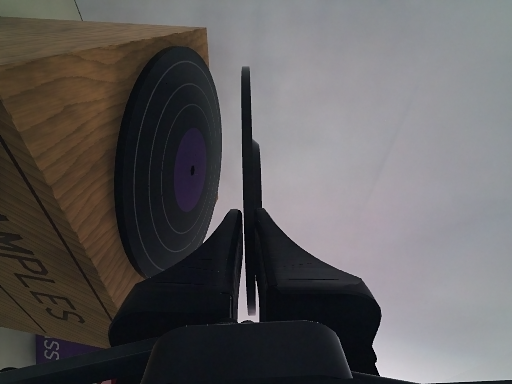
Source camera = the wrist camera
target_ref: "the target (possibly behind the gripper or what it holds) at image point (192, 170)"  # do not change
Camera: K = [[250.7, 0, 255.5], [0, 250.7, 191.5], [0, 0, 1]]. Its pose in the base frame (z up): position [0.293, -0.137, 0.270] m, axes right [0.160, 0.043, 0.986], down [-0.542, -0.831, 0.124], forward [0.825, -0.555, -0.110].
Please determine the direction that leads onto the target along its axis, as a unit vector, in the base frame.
[0.00, 0.00, -1.00]
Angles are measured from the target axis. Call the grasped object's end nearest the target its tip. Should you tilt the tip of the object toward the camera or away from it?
away
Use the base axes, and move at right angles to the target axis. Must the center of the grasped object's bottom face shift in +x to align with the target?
yes
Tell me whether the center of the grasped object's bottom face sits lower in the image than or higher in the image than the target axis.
lower
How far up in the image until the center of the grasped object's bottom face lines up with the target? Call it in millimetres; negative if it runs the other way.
+9.7
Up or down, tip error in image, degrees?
Down 8°
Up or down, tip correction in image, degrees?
Up 8°
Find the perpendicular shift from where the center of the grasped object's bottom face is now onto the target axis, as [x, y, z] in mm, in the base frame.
[7.3, 6.9, 0.0]
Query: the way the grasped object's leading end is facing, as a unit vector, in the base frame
[-0.19, -0.05, -0.98]
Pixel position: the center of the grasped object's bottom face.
(246, 191)
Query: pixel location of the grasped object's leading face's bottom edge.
(248, 301)
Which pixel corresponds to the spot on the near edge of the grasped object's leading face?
(242, 192)
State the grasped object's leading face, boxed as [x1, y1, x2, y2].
[241, 67, 249, 315]
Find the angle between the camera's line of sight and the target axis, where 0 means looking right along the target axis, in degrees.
69°
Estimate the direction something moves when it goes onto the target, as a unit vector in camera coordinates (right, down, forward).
[-0.99, -0.12, 0.11]
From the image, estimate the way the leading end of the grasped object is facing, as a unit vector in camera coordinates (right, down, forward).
[-1.00, 0.03, -0.02]
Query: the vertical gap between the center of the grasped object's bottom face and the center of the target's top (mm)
39.5 mm
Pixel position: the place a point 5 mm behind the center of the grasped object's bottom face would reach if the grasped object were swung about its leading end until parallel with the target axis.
(253, 192)
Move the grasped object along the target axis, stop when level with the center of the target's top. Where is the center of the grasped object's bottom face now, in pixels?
(189, 184)
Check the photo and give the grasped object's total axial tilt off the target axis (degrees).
11°
